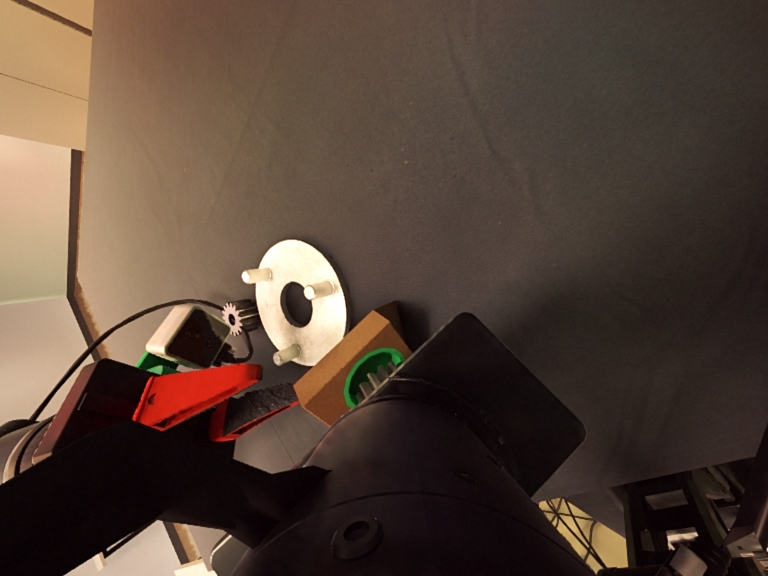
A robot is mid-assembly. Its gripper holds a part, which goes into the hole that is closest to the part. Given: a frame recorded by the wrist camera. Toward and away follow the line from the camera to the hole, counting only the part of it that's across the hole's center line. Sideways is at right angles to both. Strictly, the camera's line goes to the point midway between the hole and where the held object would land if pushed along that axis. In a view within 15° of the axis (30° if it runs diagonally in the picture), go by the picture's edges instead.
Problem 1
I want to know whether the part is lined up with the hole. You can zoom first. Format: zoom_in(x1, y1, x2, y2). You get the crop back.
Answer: zoom_in(320, 320, 440, 440)
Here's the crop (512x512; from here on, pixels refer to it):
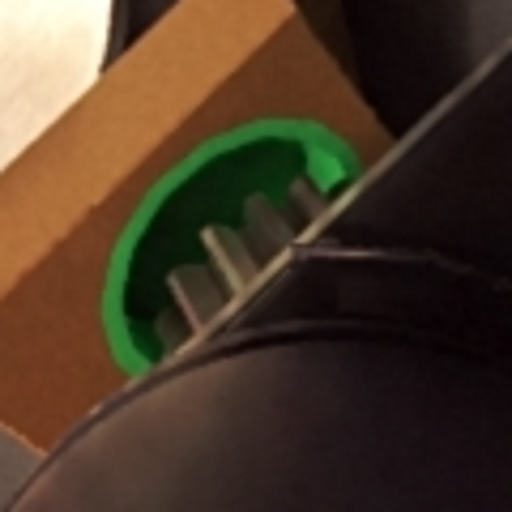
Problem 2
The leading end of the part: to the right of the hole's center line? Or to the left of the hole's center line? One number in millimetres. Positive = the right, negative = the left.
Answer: 1.3
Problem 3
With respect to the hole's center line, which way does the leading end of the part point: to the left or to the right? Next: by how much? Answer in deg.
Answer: right, 7°
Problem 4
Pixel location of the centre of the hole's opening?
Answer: (245, 259)
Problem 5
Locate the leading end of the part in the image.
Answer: (278, 283)
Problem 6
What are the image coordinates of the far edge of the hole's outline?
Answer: (305, 325)
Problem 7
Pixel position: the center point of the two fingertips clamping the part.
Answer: (320, 342)
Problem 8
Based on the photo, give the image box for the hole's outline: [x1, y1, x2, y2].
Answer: [123, 138, 354, 379]
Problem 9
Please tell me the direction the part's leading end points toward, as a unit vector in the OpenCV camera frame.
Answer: [-0.44, -0.38, 0.81]
